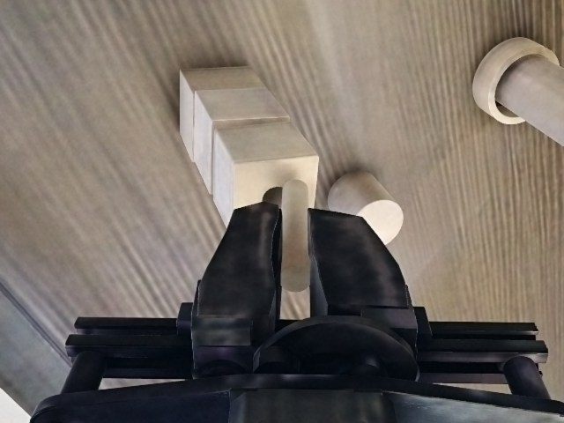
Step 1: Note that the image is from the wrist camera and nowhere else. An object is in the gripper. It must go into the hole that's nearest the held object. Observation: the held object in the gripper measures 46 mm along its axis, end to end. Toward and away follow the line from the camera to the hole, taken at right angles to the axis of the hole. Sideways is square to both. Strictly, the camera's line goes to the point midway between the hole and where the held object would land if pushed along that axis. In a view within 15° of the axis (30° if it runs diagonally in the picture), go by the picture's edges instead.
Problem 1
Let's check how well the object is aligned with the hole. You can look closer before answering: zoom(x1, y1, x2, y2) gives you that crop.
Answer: zoom(260, 130, 380, 250)
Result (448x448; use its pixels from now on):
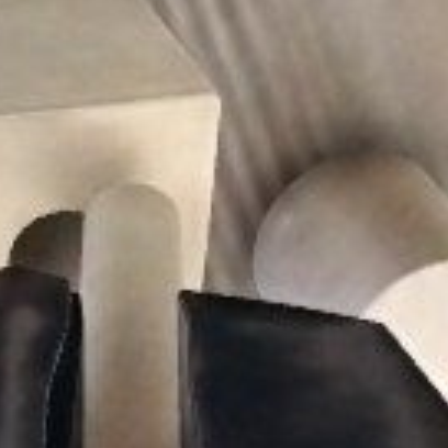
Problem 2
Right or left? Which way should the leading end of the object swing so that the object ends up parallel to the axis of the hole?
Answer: Left
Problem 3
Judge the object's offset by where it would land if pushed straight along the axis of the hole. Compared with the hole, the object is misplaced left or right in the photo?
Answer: Right
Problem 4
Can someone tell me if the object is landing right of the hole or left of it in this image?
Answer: It's landing right of it.
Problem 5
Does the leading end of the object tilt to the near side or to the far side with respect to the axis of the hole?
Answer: Far side
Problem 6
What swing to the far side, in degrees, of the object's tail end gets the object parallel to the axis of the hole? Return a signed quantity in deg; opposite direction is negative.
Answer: 11
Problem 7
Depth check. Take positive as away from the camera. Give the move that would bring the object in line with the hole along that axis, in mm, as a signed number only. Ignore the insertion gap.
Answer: +2.9
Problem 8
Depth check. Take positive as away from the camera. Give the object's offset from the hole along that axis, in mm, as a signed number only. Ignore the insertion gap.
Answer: -2.9
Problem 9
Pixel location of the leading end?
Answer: (133, 223)
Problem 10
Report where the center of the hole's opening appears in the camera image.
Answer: (59, 256)
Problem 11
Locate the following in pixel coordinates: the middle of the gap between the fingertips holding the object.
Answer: (132, 424)
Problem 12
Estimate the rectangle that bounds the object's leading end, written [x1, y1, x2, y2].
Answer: [83, 180, 182, 266]
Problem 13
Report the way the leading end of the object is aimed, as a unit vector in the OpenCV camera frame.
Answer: [0.02, -0.53, 0.85]
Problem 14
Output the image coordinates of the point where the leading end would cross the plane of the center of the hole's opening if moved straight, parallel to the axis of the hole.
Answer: (111, 191)
